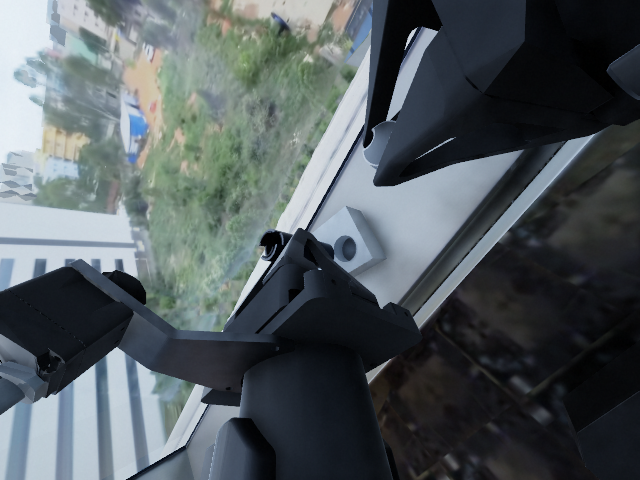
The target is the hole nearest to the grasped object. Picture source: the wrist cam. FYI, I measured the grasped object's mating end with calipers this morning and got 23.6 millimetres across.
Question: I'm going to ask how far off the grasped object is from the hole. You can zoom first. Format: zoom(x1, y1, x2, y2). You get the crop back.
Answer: zoom(250, 160, 410, 320)
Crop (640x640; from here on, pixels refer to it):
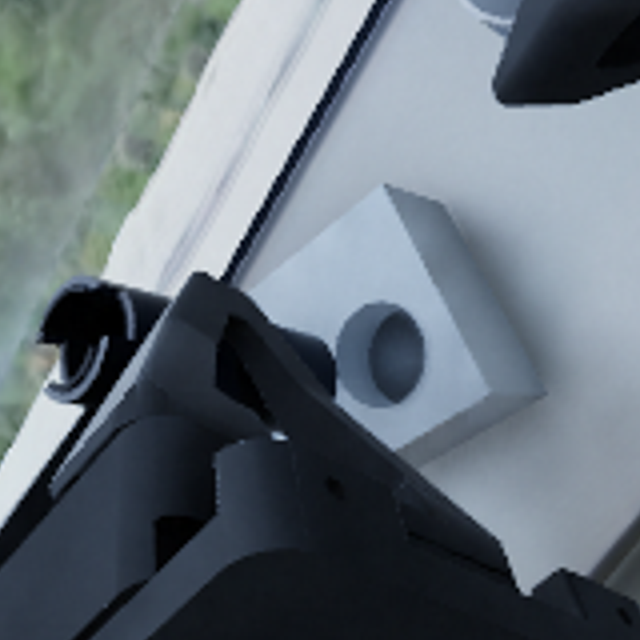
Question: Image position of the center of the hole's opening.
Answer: [378, 354]
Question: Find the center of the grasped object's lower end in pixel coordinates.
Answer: [300, 385]
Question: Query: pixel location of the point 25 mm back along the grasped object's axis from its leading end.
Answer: [217, 368]
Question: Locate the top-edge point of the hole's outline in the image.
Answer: [380, 301]
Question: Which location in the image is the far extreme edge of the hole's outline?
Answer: [335, 353]
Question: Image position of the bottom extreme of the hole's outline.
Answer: [376, 408]
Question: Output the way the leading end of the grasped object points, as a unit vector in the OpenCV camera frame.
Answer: [0.70, 0.19, 0.69]
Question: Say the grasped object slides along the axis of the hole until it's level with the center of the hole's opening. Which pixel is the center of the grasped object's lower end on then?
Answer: [336, 385]
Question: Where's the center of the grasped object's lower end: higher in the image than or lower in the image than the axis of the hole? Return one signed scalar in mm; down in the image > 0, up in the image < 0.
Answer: 7.7
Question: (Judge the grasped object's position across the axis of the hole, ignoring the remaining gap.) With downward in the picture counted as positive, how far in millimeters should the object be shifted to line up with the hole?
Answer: -7.7 mm
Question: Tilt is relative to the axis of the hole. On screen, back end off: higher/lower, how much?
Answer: Higher, 7°
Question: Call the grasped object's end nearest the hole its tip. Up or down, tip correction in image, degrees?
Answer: Up 7°
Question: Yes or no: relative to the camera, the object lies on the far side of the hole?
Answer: Yes
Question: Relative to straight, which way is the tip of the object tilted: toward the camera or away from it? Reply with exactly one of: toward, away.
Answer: toward
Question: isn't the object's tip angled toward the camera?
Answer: yes
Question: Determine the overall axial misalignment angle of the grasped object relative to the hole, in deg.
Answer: 9°
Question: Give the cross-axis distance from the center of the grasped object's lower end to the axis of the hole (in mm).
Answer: 14.0 mm
